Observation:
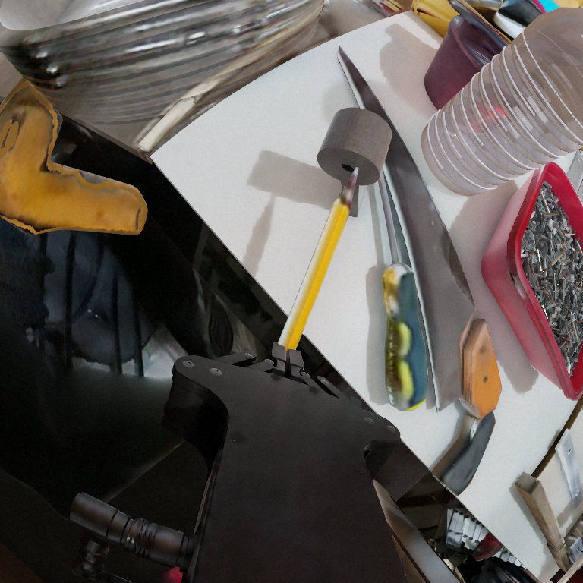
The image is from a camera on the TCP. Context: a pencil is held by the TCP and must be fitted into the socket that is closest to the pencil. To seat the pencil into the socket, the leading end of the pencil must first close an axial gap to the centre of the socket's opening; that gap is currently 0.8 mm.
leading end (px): [357, 167]
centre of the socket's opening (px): [347, 168]
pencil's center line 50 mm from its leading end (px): [326, 246]
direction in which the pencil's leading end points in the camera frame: [0.37, -0.93, -0.03]
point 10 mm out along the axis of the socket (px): [343, 181]
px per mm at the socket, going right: 1.7
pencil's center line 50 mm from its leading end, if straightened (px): [330, 245]
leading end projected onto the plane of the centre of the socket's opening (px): [357, 166]
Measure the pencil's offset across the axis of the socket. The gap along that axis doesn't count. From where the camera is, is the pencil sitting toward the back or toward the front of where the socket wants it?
front
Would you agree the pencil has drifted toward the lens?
Yes
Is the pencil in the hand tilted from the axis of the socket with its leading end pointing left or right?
right
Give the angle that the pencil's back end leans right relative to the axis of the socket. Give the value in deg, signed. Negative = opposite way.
-2
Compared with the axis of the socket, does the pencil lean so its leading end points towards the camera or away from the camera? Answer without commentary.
towards
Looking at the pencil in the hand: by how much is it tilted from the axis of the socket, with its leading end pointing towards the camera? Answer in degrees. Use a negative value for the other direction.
+6
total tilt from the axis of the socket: 7 deg
